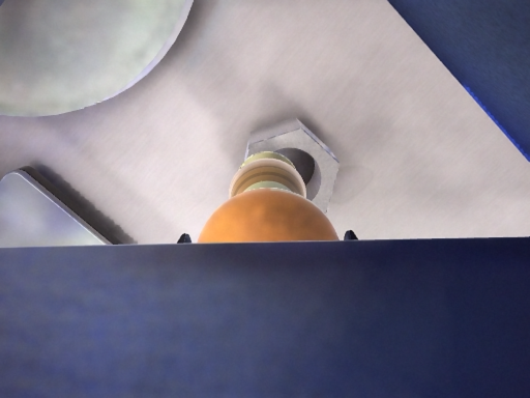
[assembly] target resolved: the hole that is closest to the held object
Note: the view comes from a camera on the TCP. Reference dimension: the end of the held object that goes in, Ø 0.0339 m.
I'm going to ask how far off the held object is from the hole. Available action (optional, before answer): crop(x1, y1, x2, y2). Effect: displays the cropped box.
crop(160, 80, 340, 260)
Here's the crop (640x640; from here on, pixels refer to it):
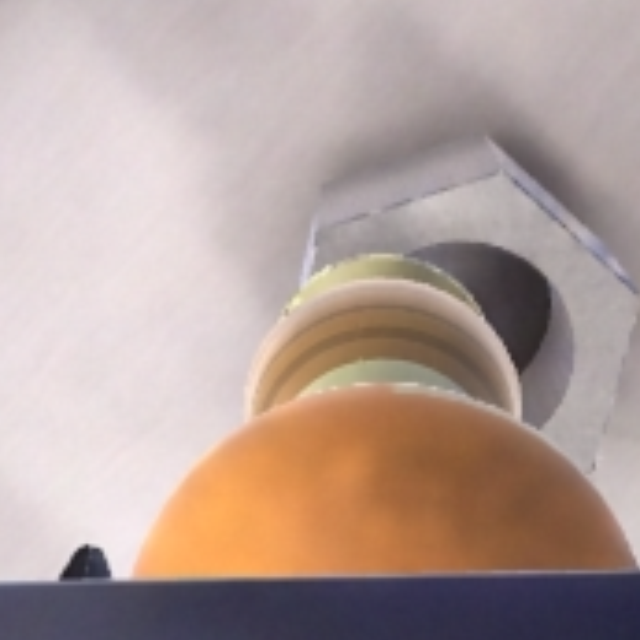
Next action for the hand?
Move the held object 11.0 mm right and 7.5 mm farther from the camera. Then guide it straight in.
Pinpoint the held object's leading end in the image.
(381, 361)
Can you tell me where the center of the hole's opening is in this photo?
(459, 354)
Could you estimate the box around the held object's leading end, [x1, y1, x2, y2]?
[271, 254, 492, 464]
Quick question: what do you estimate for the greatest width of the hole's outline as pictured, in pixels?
232 px
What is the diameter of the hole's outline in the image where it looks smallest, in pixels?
220 px
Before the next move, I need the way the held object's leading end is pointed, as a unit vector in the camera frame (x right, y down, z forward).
[0.00, -0.33, 0.94]
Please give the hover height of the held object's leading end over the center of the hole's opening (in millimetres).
22.8 mm
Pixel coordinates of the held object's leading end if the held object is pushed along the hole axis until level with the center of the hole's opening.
(378, 319)
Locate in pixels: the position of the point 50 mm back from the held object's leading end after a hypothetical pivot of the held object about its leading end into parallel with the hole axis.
(392, 494)
